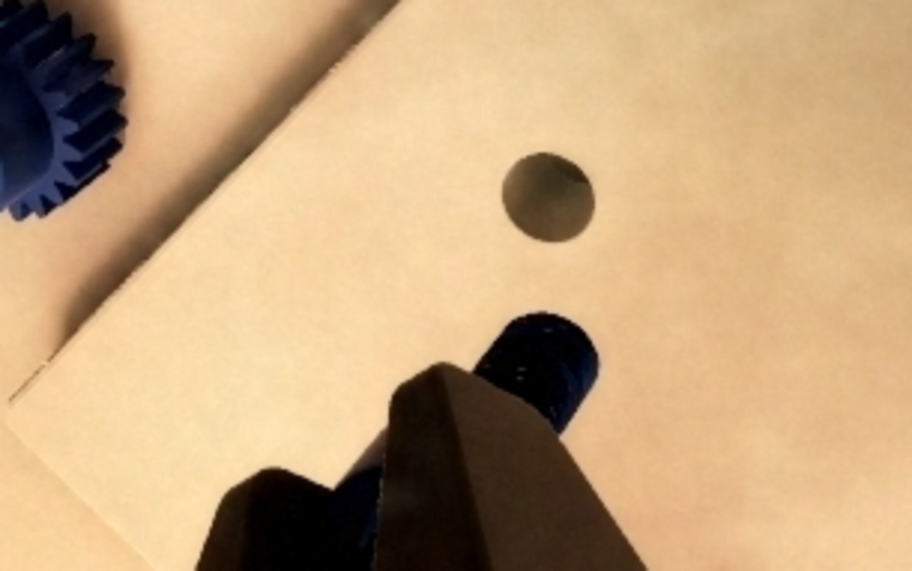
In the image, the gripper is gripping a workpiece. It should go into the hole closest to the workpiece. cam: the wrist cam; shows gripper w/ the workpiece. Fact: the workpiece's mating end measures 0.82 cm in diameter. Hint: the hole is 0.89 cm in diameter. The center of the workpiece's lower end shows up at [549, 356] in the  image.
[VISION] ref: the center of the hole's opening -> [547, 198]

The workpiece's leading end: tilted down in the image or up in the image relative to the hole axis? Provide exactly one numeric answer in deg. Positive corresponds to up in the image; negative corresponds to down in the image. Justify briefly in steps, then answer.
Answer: Leading end at [549, 356]
10 mm back along its center line: [504, 418]
If it were straight, that would be at [510, 422]
The difference has a component of 2.7 px up in the image
At about 11.56 px/mm, that's 2.7 / 11.56 = 0.2 mm
Its rear end leans asin(0.2 / 10) = 1° that way, so its leading end points down in the image
Answer: -1

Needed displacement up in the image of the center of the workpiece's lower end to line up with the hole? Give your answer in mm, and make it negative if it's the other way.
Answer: -2.0

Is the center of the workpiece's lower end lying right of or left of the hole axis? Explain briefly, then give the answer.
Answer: Leading end at [549, 356], hole at [547, 198]
Gap along the axis ≈ 31.5 mm
Pushed straight in, it lands at [645, 193]
Its miss has a component of 98.2 px right
Scale that way ≈ 10.46 px/mm
Offset = 98.2 / 10.46 = 9.4 mm
Answer: right
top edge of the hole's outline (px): [549, 154]
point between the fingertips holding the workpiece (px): [379, 456]
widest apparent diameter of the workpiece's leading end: 106 px
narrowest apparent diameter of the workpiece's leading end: 87 px
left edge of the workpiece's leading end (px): [499, 346]
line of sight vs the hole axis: 29 degrees
